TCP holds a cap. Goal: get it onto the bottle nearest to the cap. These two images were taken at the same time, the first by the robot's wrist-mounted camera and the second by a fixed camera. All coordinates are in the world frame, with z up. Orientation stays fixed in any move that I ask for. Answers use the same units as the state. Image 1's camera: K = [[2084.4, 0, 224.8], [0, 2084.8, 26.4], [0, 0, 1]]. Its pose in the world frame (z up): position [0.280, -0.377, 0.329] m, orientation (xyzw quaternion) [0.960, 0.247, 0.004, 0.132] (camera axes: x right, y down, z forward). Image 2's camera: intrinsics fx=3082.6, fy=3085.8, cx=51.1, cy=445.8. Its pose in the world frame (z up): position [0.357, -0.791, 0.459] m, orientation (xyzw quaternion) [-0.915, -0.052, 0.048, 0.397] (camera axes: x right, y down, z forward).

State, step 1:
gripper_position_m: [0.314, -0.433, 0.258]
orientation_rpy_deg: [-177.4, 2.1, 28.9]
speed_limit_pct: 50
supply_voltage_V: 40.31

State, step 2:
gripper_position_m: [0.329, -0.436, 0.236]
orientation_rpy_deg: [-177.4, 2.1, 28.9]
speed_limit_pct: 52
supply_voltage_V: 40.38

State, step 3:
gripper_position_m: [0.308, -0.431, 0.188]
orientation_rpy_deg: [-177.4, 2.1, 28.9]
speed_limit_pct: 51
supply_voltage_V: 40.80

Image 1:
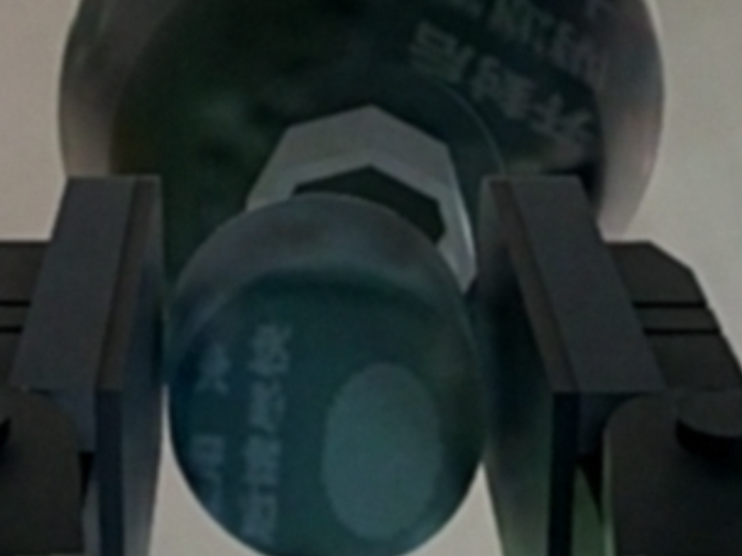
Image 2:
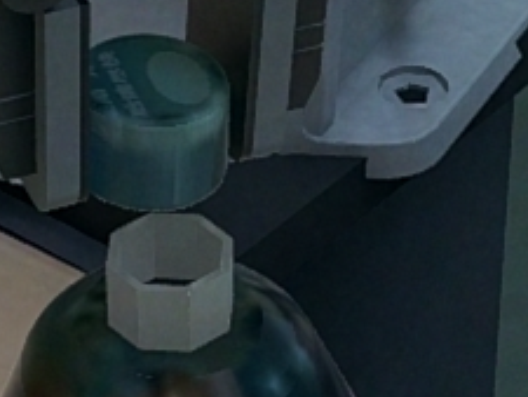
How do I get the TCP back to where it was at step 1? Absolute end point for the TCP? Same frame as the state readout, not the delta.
[0.314, -0.433, 0.258]
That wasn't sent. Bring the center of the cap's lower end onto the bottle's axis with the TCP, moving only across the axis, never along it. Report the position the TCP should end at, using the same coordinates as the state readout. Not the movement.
[0.311, -0.429, 0.188]
